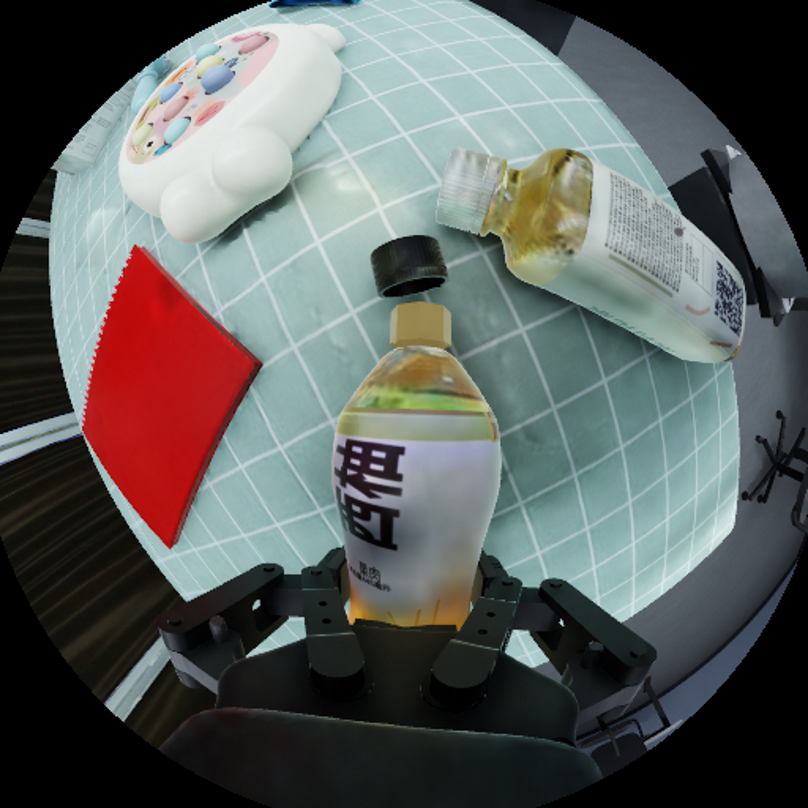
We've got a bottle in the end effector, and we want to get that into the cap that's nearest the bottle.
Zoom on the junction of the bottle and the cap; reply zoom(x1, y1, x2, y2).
zoom(200, 240, 520, 560)
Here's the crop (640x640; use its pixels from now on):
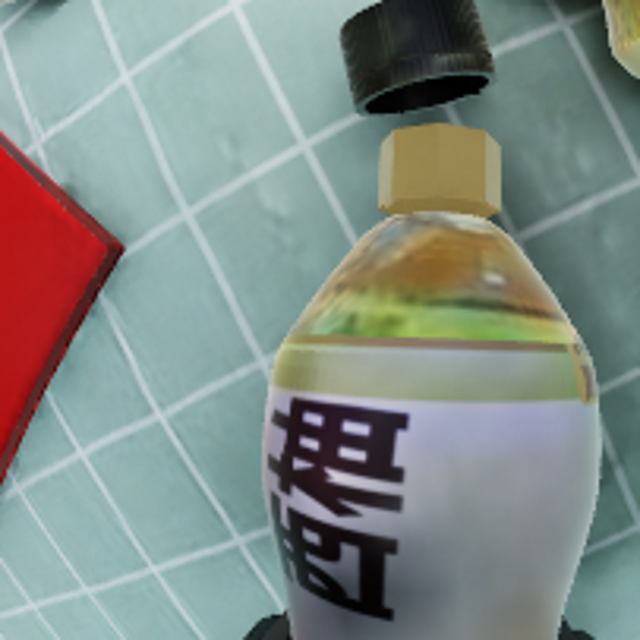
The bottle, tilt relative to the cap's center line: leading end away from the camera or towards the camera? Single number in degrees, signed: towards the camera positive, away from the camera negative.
-12
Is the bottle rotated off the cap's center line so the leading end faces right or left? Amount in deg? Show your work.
Leading end at (440, 144)
50 mm back along its center line: (434, 382)
If it were straight, that would be at (490, 369)
The difference has a component of 55.5 px left
At about 4.71 px/mm, that's 55.5 / 4.71 = 11.8 mm
Its tail end leans asin(11.8 / 50) = 14° that way, so its leading end points right
Answer: Right, 14°
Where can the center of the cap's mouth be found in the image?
(426, 95)
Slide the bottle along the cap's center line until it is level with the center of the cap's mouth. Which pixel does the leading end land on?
(428, 97)
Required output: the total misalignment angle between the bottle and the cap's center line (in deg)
18°
